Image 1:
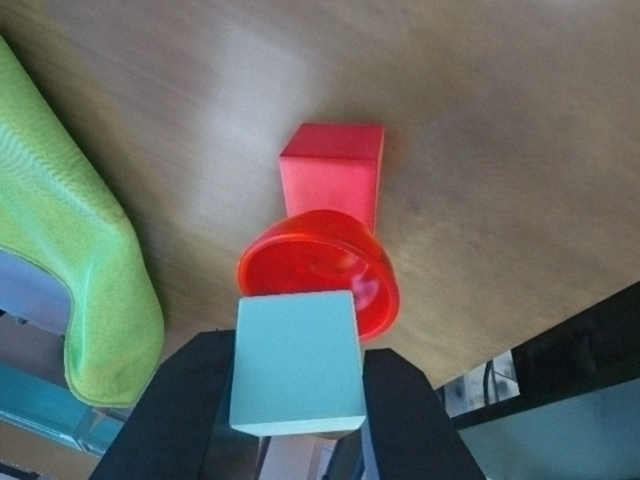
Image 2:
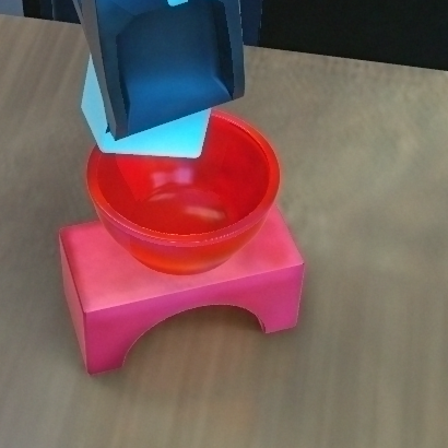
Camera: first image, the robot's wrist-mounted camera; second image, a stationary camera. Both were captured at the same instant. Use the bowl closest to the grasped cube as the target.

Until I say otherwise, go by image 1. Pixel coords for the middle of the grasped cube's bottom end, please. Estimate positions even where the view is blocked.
(300, 313)
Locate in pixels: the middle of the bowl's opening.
(314, 297)
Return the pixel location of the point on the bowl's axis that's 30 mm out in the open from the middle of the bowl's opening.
(282, 403)
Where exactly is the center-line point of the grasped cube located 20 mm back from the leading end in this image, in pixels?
(303, 410)
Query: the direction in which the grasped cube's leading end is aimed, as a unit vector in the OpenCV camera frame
[-0.06, -0.82, 0.56]
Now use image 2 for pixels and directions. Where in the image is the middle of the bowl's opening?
(183, 169)
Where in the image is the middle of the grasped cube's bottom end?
(138, 134)
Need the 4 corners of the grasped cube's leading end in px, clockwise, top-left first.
(79, 109), (174, 116), (200, 159), (99, 153)
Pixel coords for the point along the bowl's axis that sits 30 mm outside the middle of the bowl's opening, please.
(185, 74)
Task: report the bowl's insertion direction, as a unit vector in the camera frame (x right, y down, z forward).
[-0.04, 0.70, 0.72]
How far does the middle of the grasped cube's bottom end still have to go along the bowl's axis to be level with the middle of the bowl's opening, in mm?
13.8 mm
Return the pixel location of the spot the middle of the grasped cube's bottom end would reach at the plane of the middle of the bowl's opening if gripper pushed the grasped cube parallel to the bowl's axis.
(139, 175)
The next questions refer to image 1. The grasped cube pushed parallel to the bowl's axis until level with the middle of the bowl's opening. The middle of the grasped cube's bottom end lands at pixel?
(314, 271)
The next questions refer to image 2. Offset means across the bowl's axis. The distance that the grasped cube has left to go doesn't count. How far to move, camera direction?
2.3 mm away from the camera.
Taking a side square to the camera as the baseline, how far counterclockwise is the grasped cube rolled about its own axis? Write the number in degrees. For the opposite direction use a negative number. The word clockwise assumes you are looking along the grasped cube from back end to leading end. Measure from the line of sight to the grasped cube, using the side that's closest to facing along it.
18.4
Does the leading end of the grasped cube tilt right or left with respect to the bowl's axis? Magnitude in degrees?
Left, 10.8°
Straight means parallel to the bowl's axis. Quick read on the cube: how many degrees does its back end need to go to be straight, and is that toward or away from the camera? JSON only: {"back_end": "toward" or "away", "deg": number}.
{"back_end": "toward", "deg": 19.0}
